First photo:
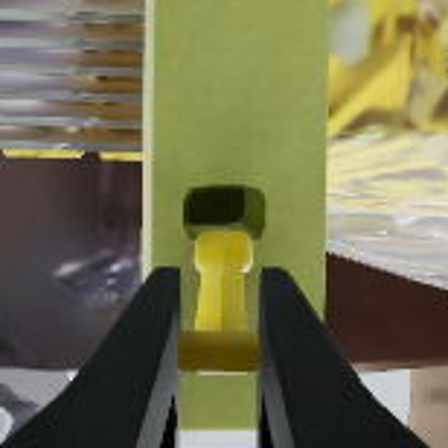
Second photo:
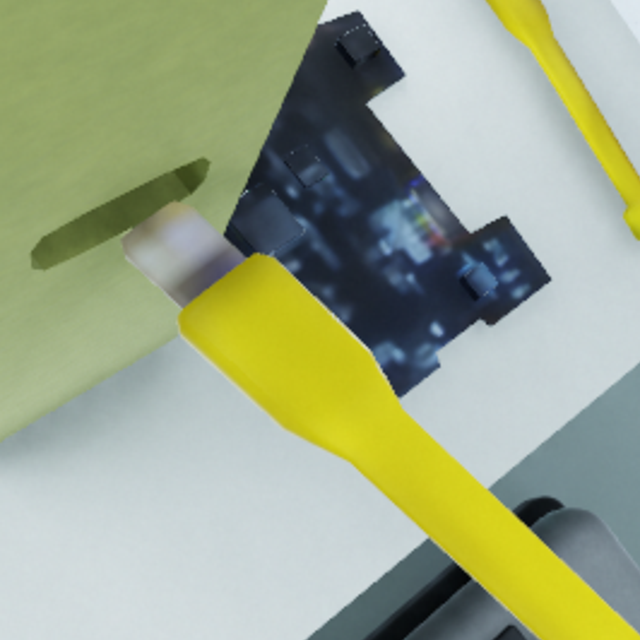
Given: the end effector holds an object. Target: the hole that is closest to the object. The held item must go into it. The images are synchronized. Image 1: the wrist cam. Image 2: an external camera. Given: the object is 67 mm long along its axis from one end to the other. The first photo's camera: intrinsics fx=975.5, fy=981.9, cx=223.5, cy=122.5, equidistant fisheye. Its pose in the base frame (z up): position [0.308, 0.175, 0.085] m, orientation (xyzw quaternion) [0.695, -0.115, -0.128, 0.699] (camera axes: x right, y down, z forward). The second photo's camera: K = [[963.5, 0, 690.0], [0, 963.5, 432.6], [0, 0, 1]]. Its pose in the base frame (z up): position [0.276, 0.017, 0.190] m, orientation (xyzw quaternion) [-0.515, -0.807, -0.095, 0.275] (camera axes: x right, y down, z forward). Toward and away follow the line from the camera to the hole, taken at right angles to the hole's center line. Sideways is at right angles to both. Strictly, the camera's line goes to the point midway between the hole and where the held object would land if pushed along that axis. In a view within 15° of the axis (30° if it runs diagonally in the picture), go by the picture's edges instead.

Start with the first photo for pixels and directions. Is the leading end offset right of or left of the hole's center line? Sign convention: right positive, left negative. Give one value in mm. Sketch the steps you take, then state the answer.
Leading end at (224, 234), hole at (224, 214)
Gap along the axis ≈ 2.1 mm
Pushed straight in, it lands at (222, 232)
Its miss has a component of 2.1 px left
Scale that way ≈ 5.41 px/mm
Offset = 2.1 / 5.41 = 0.4 mm
Answer: -0.4
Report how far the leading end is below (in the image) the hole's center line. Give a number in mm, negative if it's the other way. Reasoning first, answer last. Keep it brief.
Leading end at (224, 234), hole at (224, 214)
Gap along the axis ≈ 2.1 mm
Pushed straight in, it lands at (222, 232)
Its miss has a component of 18.4 px down in the image
Scale that way ≈ 5.44 px/mm
Offset = 18.4 / 5.44 = 3.4 mm
Answer: 3.4
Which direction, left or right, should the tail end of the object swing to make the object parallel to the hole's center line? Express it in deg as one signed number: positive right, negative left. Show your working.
Leading end at (224, 234)
50 mm back along its center line: (221, 316)
If it were straight, that would be at (270, 280)
The difference has a component of 48.3 px left
At about 7.55 px/mm, that's 48.3 / 7.55 = 6.4 mm
Its tail end leans asin(6.4 / 50) = 7° that way, so its leading end points right
Answer: 7
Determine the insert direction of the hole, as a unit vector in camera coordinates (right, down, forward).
[-0.12, -0.01, 0.99]
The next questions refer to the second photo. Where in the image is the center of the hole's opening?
(123, 214)
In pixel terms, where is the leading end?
(148, 221)
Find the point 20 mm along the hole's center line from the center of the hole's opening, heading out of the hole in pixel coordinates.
(284, 413)
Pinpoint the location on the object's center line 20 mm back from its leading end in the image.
(340, 402)
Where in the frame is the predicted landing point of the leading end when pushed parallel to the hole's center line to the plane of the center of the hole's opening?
(129, 198)
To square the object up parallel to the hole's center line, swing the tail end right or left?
left
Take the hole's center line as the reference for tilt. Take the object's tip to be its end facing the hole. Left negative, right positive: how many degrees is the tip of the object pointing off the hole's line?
-8°
